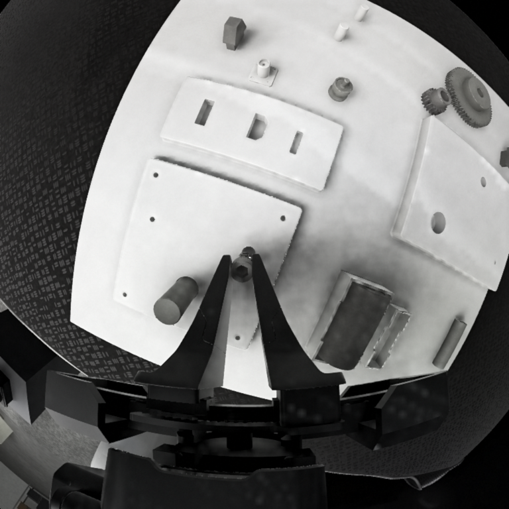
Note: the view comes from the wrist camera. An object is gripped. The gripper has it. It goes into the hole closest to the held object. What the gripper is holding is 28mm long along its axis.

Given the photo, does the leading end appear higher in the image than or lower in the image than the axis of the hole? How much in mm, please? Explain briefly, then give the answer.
Leading end at (244, 257), hole at (248, 253)
Gap along the axis ≈ 0.6 mm
Pushed straight in, it lands at (244, 257)
Its miss has a component of 4.2 px down in the image
Scale that way ≈ 1.51 px/mm
Offset = 4.2 / 1.51 = 2.8 mm
So: lower, 2.8 mm
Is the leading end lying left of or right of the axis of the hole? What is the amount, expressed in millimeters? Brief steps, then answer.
Leading end at (244, 257), hole at (248, 253)
Gap along the axis ≈ 0.6 mm
Pushed straight in, it lands at (244, 257)
Its miss has a component of 4.0 px left
Scale that way ≈ 1.53 px/mm
Offset = 4.0 / 1.53 = 2.6 mm
So: left, 2.6 mm
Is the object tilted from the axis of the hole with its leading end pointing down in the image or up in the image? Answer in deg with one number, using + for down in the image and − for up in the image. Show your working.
Leading end at (244, 257)
20 mm back along its center line: (242, 267)
If it were straight, that would be at (243, 264)
The difference has a component of 2.8 px down in the image
At about 1.7 px/mm, that's 2.8 / 1.7 = 1.6 mm
Its back end leans asin(1.6 / 20) = 5° that way, so its leading end points up in the image
So: -5
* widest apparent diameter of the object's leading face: 13 px
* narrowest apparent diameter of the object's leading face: 12 px
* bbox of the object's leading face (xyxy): [238, 251, 250, 263]
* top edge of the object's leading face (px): (244, 251)
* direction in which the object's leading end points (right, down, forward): [0.02, -0.26, 0.97]
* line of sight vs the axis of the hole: 10°
